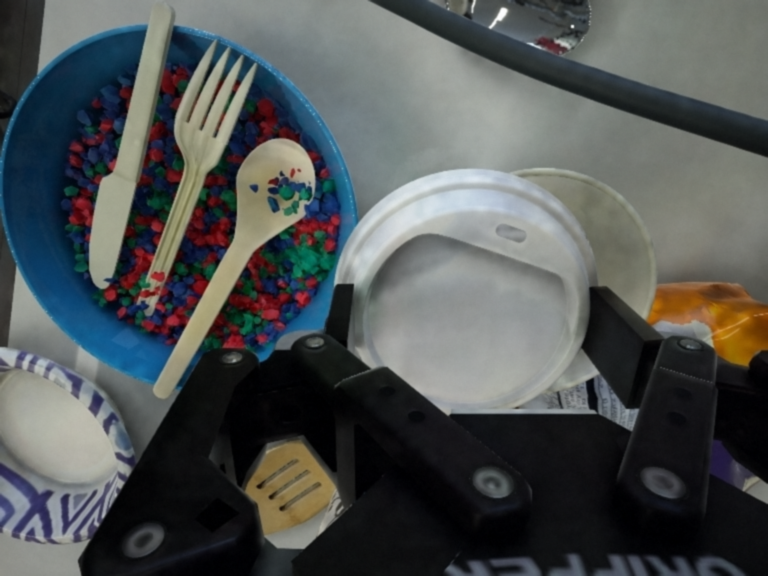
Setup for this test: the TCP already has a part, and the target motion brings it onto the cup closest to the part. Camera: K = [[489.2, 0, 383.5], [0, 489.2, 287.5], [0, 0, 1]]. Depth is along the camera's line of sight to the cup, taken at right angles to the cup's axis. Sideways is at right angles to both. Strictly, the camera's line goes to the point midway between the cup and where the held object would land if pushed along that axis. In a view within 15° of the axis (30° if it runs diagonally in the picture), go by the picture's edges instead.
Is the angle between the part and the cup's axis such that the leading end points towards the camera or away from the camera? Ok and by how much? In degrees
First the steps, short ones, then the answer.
Leading end at (463, 300)
10 mm back along its center line: (466, 312)
If it were straight, that would be at (465, 309)
The difference has a component of 3.1 px away from the camera
At about 2.83 px/mm, that's 3.1 / 2.83 = 1.1 mm
Its back end leans asin(1.1 / 10) = 6° that way, so its leading end points towards the camera
=> 6 degrees towards

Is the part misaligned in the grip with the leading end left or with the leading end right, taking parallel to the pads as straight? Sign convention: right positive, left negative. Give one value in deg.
2
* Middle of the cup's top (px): (533, 290)
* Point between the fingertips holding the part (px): (464, 299)
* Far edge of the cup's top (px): (578, 387)
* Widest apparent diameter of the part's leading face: 264 px
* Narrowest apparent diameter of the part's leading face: 235 px
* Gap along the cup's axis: 12.0 mm
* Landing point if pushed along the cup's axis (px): (460, 290)
